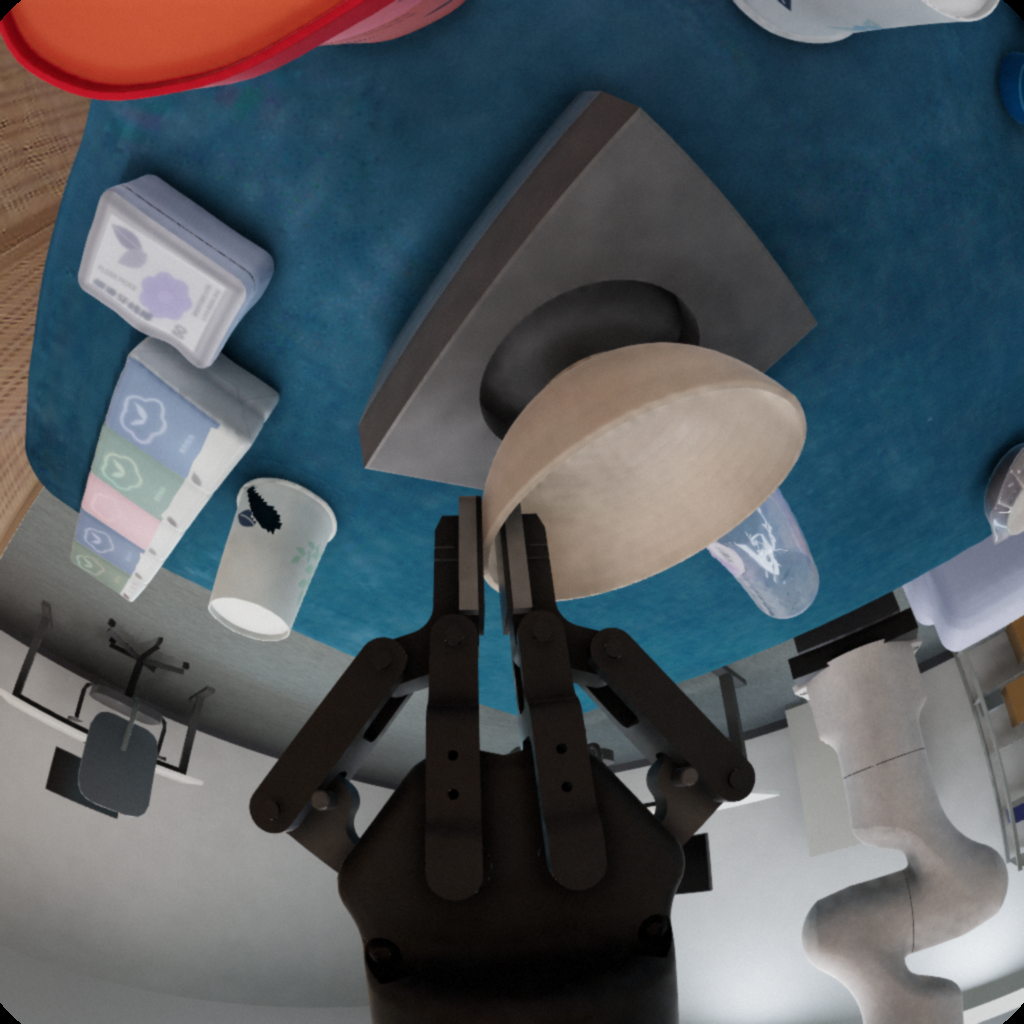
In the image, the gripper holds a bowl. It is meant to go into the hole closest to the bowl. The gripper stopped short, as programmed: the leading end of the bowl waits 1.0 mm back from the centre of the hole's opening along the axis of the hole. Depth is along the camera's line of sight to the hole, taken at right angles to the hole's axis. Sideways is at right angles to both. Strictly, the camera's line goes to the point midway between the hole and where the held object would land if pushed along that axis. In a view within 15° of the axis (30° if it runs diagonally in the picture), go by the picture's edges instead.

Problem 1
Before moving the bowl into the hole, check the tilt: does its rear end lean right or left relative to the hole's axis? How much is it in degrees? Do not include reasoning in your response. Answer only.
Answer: right, 1°
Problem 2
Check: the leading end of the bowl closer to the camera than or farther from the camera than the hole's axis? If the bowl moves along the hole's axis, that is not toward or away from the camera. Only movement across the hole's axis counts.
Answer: farther
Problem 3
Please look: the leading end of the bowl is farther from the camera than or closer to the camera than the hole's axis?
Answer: farther
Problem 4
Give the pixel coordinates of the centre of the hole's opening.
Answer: (596, 377)
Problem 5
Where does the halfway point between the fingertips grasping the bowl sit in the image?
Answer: (489, 530)
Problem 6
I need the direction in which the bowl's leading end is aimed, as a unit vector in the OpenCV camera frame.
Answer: [-0.30, -0.81, 0.50]
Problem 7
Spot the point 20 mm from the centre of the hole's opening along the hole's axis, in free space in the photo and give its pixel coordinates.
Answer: (619, 416)
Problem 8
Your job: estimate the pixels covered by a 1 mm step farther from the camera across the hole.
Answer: 1.8
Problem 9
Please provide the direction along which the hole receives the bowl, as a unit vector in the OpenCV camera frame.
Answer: [-0.29, -0.82, 0.50]
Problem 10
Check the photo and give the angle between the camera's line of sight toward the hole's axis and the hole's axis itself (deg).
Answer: 50°
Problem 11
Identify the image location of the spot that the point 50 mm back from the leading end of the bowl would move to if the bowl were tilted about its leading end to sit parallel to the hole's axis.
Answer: (655, 510)
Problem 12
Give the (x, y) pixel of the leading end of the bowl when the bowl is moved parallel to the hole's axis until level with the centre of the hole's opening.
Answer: (597, 402)
